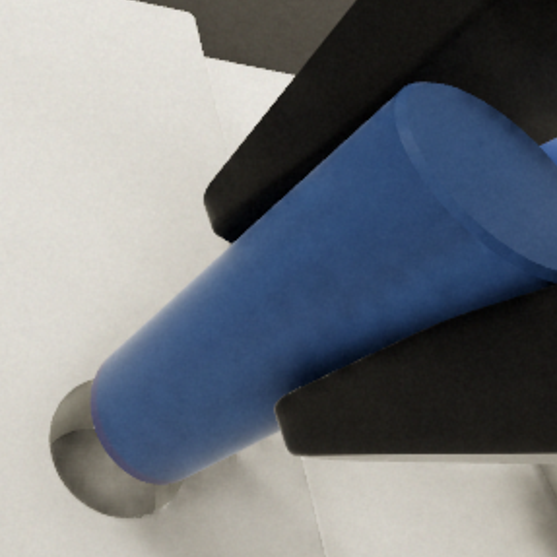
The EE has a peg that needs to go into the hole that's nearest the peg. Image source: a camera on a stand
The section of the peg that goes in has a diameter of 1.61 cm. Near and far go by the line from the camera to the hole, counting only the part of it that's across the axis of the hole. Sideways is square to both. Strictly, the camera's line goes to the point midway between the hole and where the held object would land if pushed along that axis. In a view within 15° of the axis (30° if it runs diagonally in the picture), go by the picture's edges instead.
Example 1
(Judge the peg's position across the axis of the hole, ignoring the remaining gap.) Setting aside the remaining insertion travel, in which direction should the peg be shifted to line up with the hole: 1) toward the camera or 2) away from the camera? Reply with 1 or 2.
1
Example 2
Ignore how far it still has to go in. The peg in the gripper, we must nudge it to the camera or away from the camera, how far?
To the camera, 3.0 mm.
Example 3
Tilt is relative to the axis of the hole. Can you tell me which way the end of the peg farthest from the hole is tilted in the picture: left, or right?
Right
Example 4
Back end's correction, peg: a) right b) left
b
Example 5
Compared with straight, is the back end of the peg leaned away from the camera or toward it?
Toward the camera
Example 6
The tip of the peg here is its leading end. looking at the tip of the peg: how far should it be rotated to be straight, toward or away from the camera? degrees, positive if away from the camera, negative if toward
-3°
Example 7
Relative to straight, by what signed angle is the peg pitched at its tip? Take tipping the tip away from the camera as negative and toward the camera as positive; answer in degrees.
-3°
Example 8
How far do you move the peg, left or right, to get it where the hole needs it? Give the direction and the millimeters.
1.6 mm left
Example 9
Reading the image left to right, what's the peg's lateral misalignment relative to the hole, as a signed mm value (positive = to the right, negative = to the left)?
+1.6 mm
